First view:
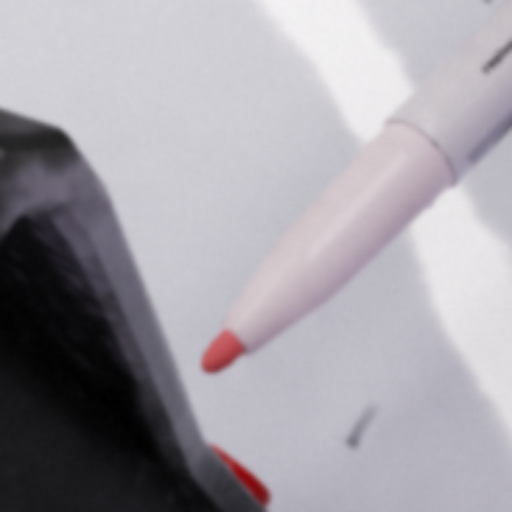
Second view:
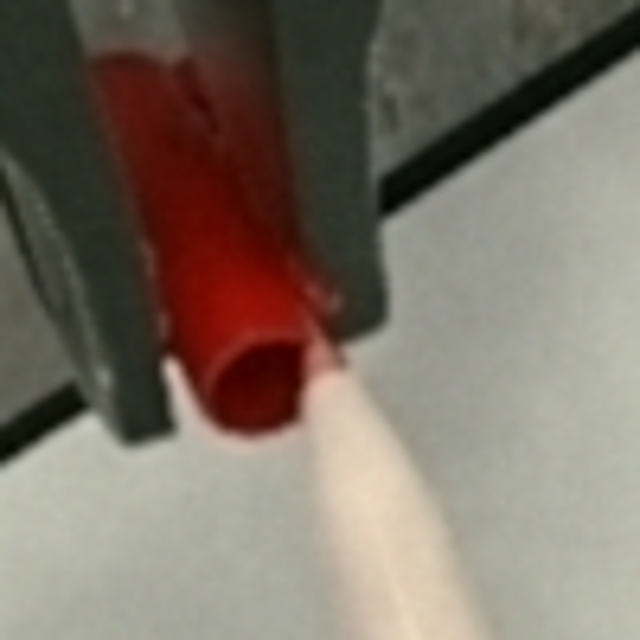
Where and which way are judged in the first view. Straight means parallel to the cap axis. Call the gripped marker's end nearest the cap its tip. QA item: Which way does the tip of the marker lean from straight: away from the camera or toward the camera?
The tip leans 2° toward the camera.
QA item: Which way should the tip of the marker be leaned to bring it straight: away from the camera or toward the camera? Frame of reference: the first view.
The tip should be leaned 2° away from the camera.
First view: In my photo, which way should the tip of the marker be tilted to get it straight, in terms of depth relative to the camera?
Away from the camera
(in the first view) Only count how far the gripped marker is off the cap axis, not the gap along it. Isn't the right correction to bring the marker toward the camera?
No
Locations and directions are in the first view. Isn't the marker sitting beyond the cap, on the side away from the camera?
No
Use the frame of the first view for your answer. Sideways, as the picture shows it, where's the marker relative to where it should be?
Too far left
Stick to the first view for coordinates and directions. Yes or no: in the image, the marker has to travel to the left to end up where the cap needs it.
No
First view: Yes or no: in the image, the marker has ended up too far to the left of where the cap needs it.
Yes
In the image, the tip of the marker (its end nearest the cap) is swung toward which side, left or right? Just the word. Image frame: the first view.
left
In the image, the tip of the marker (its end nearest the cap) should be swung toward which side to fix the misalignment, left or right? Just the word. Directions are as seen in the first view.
right
